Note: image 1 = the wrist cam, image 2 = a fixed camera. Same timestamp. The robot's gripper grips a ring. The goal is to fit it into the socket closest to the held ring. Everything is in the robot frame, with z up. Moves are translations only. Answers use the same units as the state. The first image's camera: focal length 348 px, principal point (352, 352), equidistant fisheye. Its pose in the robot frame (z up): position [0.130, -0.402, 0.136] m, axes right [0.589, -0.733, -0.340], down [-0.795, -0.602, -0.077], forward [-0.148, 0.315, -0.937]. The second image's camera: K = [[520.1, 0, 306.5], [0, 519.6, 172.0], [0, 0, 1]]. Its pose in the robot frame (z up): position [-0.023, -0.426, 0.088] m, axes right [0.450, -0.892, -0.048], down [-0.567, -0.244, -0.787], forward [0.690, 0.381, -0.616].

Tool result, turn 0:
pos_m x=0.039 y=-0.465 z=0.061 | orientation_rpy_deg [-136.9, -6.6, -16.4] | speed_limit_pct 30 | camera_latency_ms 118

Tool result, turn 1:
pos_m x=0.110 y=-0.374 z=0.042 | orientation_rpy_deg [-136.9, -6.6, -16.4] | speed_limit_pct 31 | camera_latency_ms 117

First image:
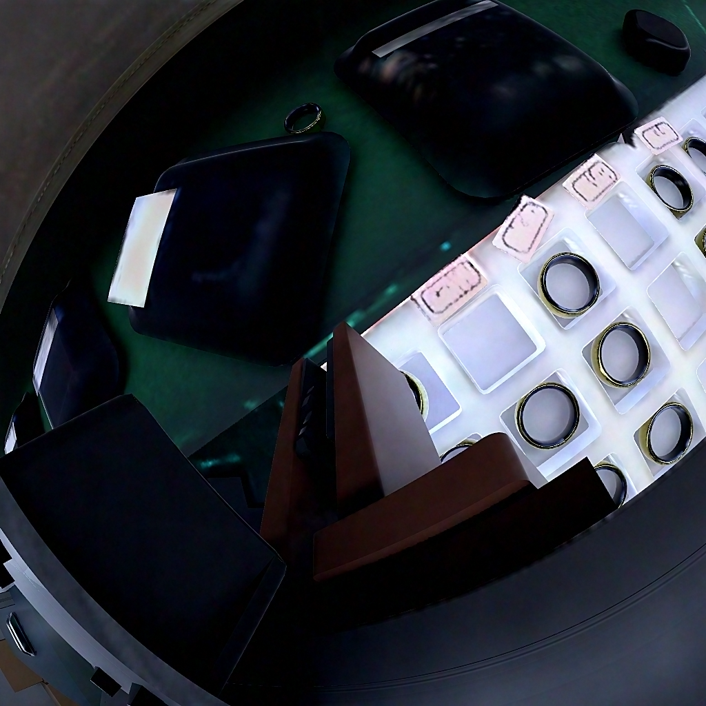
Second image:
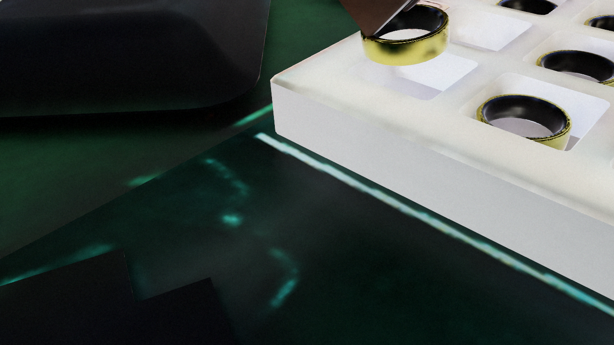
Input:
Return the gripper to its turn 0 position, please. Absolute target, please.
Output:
x=0.039 y=-0.465 z=0.061
